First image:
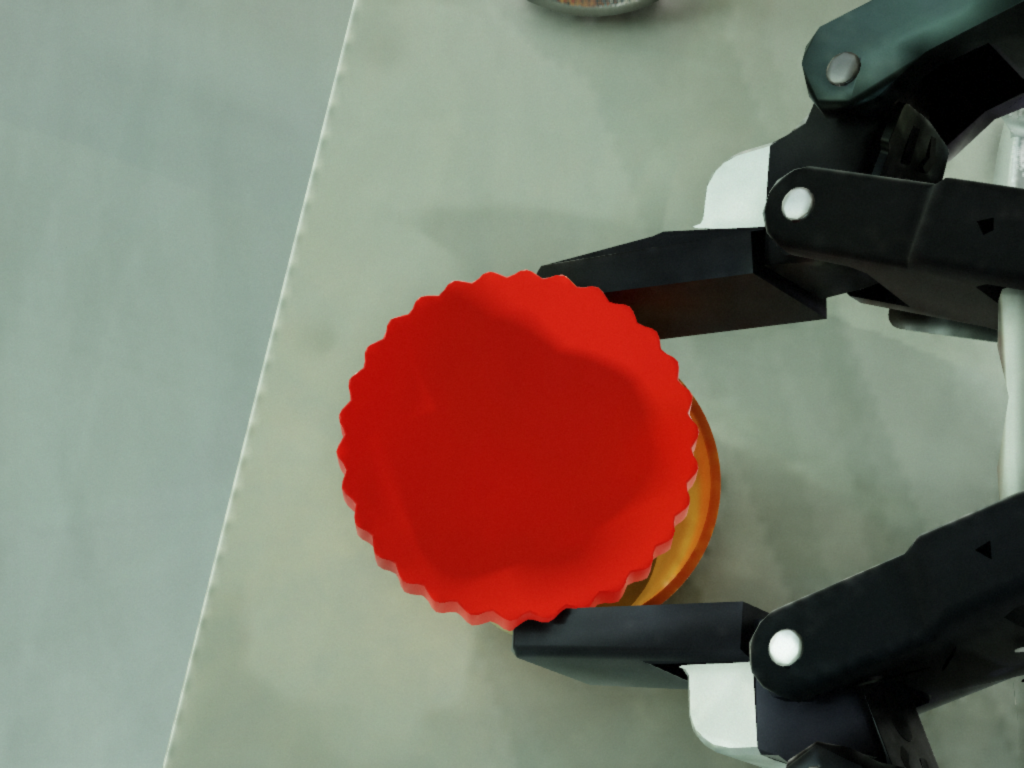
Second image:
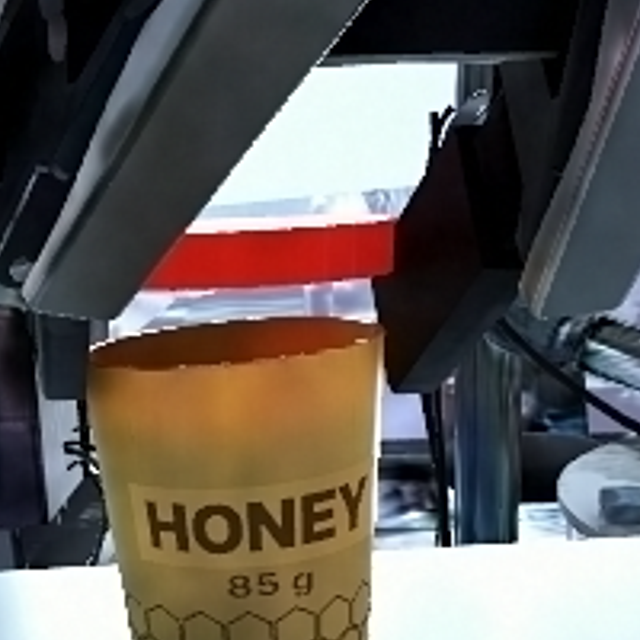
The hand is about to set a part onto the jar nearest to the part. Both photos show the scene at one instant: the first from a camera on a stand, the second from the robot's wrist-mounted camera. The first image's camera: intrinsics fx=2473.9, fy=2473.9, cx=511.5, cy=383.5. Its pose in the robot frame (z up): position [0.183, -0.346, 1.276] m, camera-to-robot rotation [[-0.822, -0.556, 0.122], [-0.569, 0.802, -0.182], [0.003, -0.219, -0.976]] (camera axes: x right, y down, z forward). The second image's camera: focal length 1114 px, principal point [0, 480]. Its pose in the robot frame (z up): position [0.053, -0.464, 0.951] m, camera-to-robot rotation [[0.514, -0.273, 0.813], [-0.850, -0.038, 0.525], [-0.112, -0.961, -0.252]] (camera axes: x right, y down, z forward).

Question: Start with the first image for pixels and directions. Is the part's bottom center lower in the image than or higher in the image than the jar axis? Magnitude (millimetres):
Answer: 2 mm higher
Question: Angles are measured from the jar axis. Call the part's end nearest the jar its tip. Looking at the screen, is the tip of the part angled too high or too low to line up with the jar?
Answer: Too low
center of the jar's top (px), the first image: [564, 480]
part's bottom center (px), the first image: [517, 454]
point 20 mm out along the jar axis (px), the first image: [568, 453]
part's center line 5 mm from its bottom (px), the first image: [518, 445]
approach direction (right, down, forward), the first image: [0.00, 0.22, 0.98]
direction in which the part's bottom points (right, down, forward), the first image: [0.00, 0.28, 0.96]
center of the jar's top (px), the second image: [226, 338]
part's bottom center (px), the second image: [224, 275]
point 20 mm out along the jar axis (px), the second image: [218, 203]
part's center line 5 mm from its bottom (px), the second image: [224, 242]
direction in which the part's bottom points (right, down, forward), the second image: [0.05, 0.97, 0.25]
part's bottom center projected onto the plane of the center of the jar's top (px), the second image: [227, 331]
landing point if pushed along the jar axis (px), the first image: [517, 466]
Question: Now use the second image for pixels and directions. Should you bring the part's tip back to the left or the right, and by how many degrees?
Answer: The right, 3°
